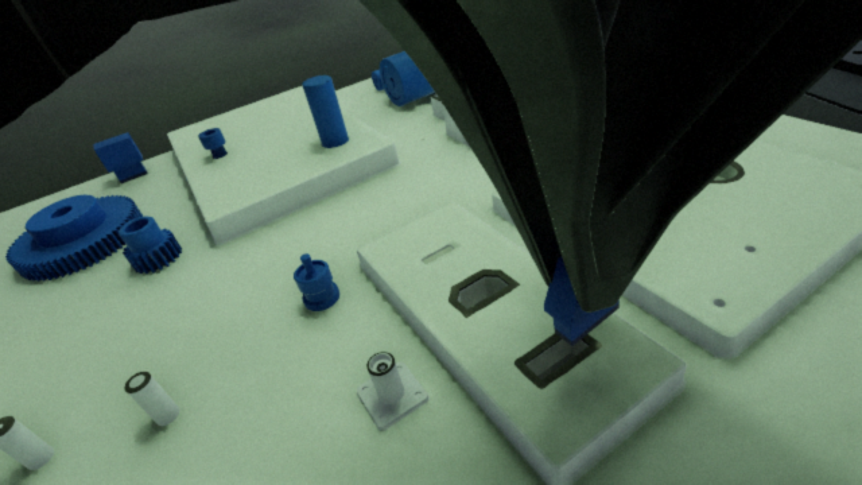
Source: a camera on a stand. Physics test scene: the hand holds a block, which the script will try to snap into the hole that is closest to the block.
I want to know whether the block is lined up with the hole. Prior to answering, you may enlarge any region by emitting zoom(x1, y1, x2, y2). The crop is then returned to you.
zoom(500, 250, 690, 440)
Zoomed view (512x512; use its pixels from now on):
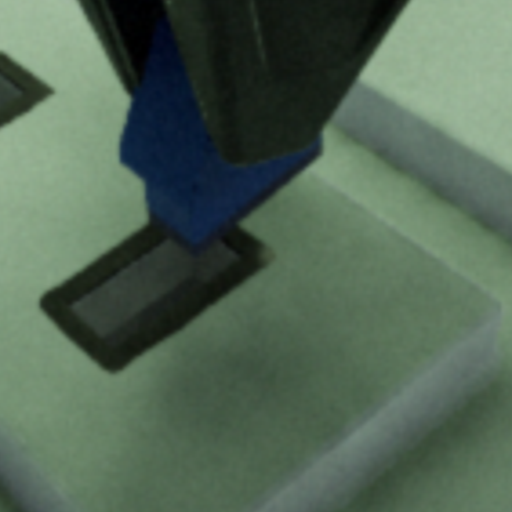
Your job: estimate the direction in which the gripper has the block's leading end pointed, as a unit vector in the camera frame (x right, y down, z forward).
[0.24, 0.72, 0.65]
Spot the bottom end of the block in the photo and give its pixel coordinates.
(235, 187)
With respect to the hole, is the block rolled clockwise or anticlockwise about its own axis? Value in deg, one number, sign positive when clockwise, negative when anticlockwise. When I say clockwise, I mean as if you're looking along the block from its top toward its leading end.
-1
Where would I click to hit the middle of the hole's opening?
(155, 279)
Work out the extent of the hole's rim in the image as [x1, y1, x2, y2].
[64, 215, 245, 349]
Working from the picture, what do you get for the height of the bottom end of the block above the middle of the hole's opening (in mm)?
12.6
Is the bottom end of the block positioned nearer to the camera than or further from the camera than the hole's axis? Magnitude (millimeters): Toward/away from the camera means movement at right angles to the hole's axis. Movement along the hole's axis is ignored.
3.0 mm further
